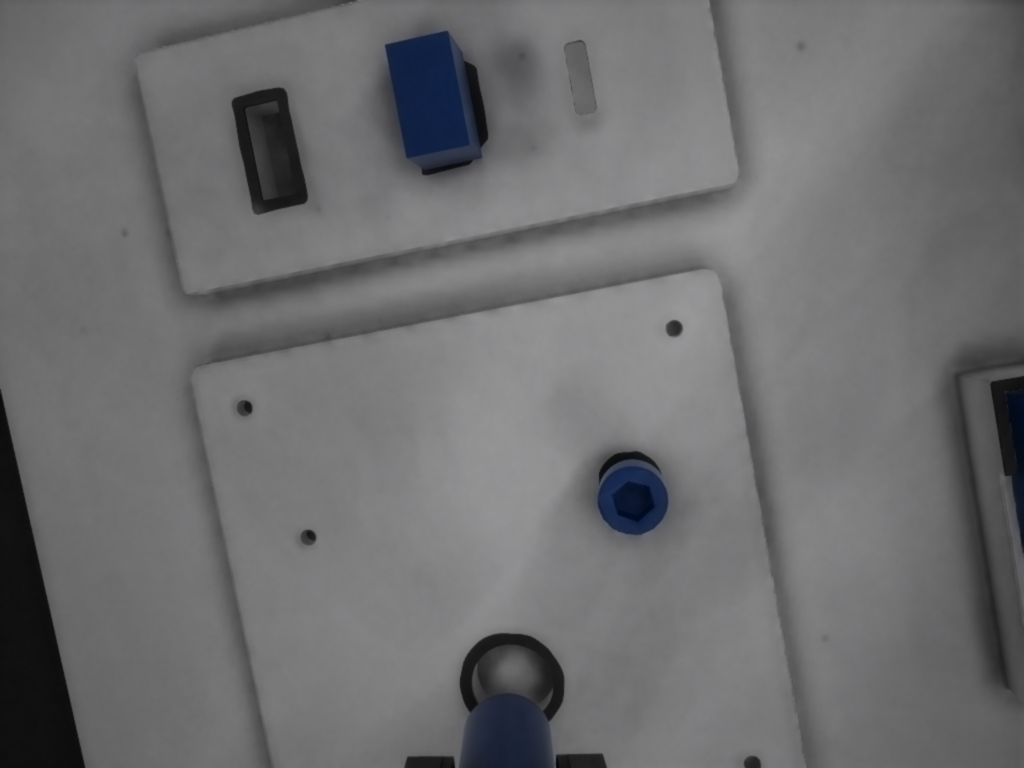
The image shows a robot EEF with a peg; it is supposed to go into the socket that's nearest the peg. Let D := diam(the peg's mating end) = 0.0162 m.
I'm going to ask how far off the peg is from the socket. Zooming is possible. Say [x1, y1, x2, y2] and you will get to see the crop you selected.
[450, 588, 630, 768]
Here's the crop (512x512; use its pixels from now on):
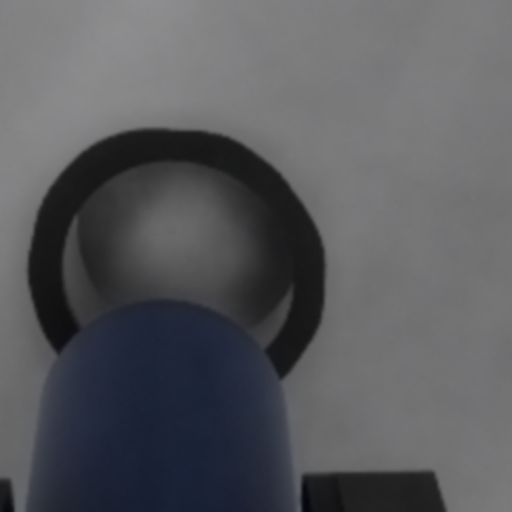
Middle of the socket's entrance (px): (177, 274)
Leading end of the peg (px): (162, 422)
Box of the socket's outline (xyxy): [61, 162, 292, 388]
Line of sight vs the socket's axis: 22°
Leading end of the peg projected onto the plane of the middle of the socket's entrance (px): (202, 276)
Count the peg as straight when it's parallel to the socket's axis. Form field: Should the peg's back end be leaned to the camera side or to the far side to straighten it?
The back end should be leaned 6° to the far side.
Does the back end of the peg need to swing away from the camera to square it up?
Yes
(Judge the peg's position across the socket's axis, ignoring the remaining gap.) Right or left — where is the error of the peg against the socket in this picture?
Right
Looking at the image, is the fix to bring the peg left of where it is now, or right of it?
The fix is to bring it left.
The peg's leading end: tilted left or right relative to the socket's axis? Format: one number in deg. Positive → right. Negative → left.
-5
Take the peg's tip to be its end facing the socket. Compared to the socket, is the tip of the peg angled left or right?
Left.
